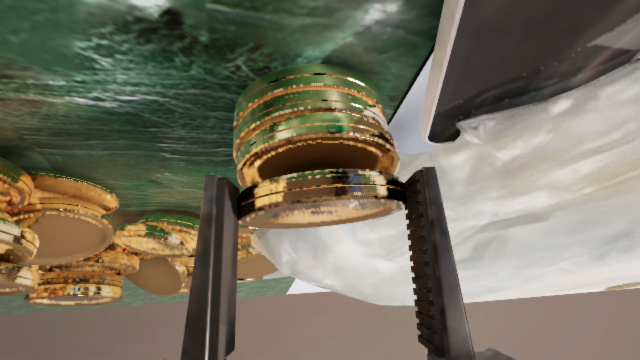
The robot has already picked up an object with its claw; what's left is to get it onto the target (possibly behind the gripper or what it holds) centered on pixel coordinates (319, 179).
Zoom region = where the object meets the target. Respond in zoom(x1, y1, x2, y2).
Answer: zoom(200, 30, 530, 360)
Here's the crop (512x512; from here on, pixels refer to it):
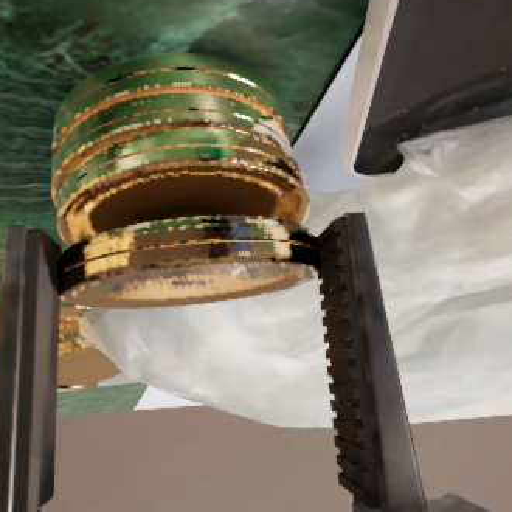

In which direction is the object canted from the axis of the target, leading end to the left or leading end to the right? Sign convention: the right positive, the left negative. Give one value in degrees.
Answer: 0

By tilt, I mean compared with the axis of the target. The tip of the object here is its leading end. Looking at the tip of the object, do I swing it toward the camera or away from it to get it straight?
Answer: Away

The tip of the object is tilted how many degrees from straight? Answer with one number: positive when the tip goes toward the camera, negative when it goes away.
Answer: +10°

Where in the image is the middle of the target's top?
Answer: (185, 231)

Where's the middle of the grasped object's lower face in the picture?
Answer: (187, 252)

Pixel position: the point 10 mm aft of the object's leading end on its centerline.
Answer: (190, 286)

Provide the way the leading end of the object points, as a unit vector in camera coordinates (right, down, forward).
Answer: [-0.09, -0.96, 0.26]

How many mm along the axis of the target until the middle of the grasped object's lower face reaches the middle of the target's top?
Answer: 6.8 mm

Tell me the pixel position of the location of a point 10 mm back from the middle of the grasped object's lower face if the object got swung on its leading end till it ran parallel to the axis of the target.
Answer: (190, 285)

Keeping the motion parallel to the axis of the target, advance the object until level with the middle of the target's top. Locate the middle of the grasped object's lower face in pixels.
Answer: (185, 231)
